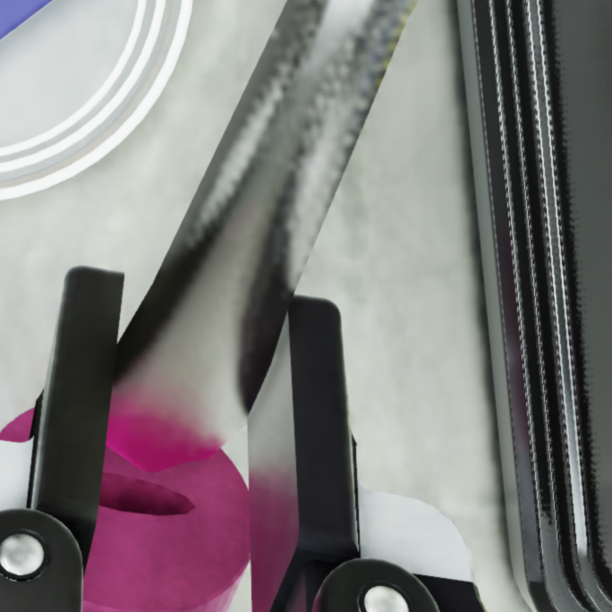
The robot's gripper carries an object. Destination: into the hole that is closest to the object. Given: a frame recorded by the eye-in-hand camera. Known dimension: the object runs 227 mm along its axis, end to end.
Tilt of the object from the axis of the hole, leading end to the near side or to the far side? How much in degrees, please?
Far side, 21°
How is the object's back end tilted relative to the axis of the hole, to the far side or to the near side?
Near side
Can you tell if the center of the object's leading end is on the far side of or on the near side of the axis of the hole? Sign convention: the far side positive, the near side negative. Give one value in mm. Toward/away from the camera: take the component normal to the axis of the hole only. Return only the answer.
-6.4
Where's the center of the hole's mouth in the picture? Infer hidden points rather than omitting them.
[121, 492]
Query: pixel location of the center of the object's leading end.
[150, 453]
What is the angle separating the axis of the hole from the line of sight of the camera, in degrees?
44°
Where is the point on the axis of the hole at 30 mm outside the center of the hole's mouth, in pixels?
[165, 353]
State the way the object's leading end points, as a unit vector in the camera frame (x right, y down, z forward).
[-0.16, 0.56, 0.81]
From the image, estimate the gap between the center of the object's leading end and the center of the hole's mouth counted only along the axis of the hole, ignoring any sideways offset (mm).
16.3 mm
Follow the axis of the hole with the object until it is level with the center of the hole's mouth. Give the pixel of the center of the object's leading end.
[126, 526]
